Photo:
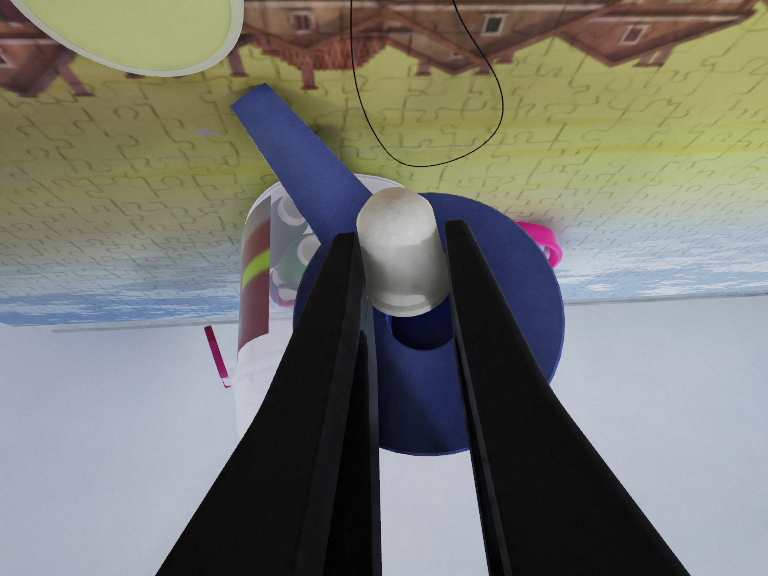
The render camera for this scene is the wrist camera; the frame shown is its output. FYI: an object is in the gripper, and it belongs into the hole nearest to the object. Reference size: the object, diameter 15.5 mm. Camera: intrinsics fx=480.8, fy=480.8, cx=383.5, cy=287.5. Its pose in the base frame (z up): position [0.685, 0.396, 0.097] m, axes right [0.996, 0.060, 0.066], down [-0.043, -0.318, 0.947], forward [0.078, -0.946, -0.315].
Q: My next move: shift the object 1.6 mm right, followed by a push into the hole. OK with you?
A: Not yet. Tilt the object's back end 19° toward the camera, pivoting on its leading end. Then make that move, and guide it straight in.

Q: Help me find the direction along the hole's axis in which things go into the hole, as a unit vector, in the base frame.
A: [0.19, -0.98, 0.00]

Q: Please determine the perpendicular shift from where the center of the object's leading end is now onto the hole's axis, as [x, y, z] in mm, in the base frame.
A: [1.6, 0.3, -0.2]

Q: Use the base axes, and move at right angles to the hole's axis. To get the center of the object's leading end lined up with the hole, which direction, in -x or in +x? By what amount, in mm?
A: +x, 1.6 mm

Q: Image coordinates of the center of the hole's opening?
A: (423,312)

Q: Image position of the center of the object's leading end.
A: (407,279)

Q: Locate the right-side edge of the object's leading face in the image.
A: (452,269)

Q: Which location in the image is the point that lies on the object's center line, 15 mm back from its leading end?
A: (393,218)

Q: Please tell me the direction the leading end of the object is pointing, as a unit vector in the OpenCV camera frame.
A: [0.18, 0.60, 0.78]

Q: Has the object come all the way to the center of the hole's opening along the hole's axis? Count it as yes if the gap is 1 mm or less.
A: no

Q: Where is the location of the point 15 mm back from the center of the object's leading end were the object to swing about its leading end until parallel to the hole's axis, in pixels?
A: (399,246)

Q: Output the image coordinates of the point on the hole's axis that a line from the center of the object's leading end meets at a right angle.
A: (416,277)

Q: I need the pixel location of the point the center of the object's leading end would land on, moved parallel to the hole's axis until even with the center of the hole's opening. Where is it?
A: (416,313)
